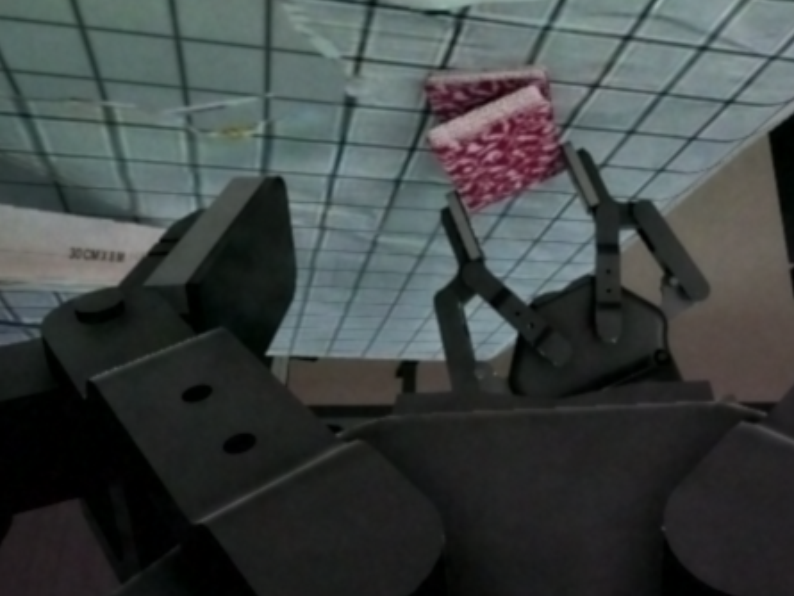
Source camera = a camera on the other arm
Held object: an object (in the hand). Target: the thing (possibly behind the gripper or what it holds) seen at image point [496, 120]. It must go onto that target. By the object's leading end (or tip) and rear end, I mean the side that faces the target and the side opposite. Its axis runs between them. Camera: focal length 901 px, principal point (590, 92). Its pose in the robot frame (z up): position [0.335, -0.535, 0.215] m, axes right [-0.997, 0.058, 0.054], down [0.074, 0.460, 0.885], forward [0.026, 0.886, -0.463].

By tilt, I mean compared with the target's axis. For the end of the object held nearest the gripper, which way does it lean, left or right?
right

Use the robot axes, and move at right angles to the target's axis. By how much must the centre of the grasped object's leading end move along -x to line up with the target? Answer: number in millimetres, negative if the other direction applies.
0

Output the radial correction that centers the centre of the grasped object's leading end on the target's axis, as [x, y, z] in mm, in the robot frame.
[0.4, -0.3, 0.0]

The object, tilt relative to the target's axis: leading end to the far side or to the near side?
far side

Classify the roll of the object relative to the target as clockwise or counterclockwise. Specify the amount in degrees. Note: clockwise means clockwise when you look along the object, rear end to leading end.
1.9 degrees counterclockwise

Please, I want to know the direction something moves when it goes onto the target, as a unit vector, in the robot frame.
[0.00, 0.00, -1.00]
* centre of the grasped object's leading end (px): (497, 145)
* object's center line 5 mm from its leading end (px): (500, 153)
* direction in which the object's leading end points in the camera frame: [-0.41, -0.79, 0.45]
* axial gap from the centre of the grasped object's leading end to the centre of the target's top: 14 mm
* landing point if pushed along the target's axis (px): (496, 120)
